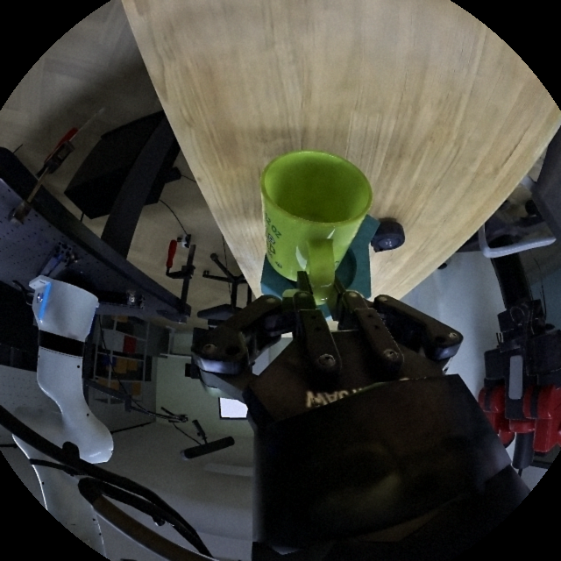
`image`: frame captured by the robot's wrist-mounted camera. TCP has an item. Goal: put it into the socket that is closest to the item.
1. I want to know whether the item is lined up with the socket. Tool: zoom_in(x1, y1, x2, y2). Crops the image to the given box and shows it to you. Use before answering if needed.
zoom_in(210, 170, 400, 360)
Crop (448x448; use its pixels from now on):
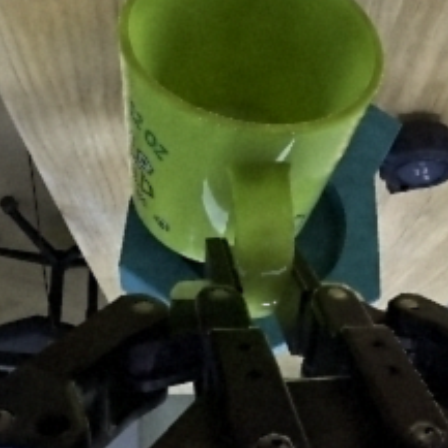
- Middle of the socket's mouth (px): [258, 212]
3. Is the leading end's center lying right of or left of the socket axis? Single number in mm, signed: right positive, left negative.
-20.8
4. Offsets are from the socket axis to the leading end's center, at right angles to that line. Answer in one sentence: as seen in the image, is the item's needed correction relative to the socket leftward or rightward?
Its needed correction is rightward.
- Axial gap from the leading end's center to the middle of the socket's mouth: 14.0 mm
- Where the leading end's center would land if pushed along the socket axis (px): [218, 196]
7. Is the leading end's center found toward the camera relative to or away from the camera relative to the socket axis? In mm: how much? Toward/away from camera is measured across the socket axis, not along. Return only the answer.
1.3 mm away
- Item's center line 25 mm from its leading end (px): [229, 150]
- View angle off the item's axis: 32 deg
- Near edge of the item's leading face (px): [193, 261]
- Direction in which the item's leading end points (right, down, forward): [-0.02, 0.39, 0.92]
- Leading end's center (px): [222, 181]
